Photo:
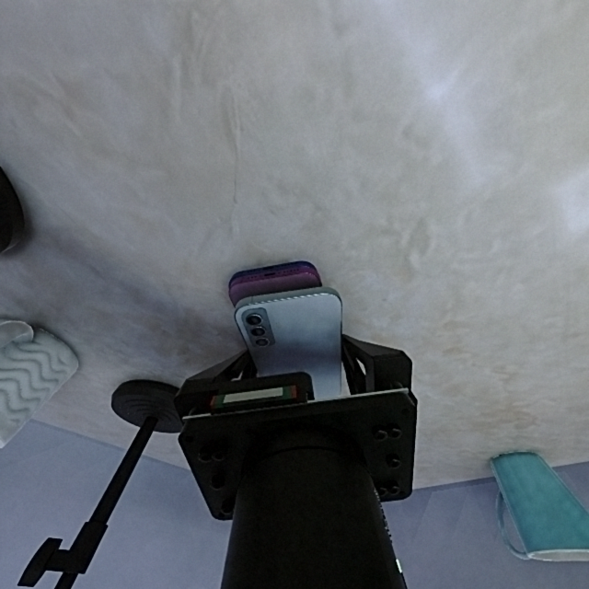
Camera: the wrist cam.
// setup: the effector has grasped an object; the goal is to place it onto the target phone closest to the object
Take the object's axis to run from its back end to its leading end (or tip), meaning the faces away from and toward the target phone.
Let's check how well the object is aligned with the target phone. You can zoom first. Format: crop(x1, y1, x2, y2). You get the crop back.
crop(170, 210, 440, 480)
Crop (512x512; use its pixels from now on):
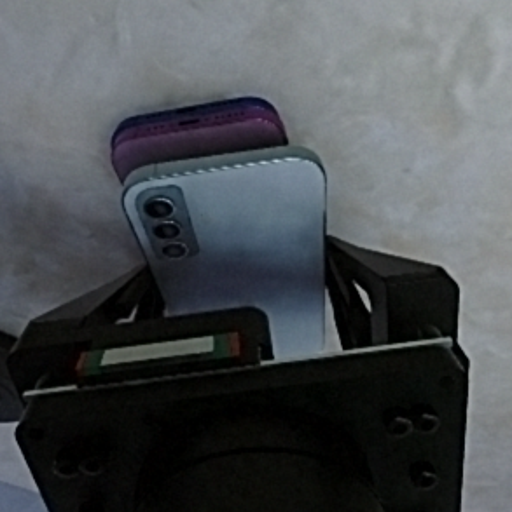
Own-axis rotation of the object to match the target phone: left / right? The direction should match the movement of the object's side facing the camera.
Left
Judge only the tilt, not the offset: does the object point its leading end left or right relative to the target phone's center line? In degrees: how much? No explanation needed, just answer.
Left, 7 degrees
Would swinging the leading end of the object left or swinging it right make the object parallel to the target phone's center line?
Right
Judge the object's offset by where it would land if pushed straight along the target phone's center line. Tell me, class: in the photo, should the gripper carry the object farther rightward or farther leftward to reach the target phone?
It should carry it farther leftward.
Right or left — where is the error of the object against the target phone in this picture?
Right
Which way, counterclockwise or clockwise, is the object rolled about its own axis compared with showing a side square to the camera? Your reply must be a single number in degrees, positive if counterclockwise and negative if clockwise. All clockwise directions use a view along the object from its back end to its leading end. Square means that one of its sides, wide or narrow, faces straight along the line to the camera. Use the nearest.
4
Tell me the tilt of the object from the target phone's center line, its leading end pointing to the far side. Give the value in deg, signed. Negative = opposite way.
-4
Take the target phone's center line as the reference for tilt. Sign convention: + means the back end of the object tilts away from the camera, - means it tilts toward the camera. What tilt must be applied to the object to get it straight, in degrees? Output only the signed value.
-4
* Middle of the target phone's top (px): (231, 256)
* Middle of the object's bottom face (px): (242, 276)
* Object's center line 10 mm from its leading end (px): (244, 296)
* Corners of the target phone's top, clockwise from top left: (98, 142), (281, 111), (324, 337), (200, 346)
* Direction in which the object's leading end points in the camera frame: [-0.07, -0.65, 0.75]
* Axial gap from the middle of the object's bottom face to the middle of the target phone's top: 11.7 mm
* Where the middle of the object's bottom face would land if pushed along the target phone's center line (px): (243, 256)
